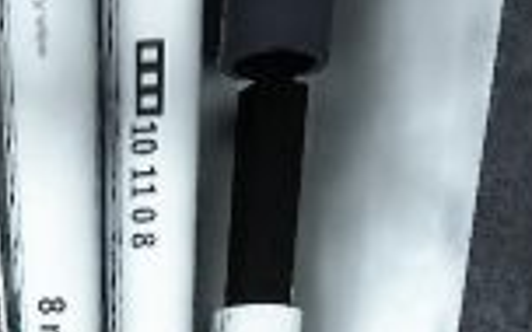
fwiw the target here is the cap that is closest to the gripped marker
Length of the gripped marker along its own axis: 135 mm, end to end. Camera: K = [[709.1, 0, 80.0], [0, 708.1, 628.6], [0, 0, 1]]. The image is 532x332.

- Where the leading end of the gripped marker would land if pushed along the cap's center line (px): [275, 68]
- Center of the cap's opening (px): [273, 63]
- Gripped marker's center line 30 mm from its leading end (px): [260, 267]
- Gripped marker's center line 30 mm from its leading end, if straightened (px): [255, 271]
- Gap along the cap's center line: 4.2 mm
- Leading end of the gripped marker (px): [273, 95]
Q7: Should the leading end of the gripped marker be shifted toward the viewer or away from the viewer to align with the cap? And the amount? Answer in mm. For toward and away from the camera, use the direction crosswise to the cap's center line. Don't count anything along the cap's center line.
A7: Toward, 2.5 mm
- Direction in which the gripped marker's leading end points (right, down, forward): [0.02, -0.97, -0.24]
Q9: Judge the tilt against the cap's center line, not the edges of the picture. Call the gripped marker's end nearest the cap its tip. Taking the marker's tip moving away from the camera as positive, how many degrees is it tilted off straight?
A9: 7.9°
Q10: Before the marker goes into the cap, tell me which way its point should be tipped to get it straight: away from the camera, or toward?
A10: Toward
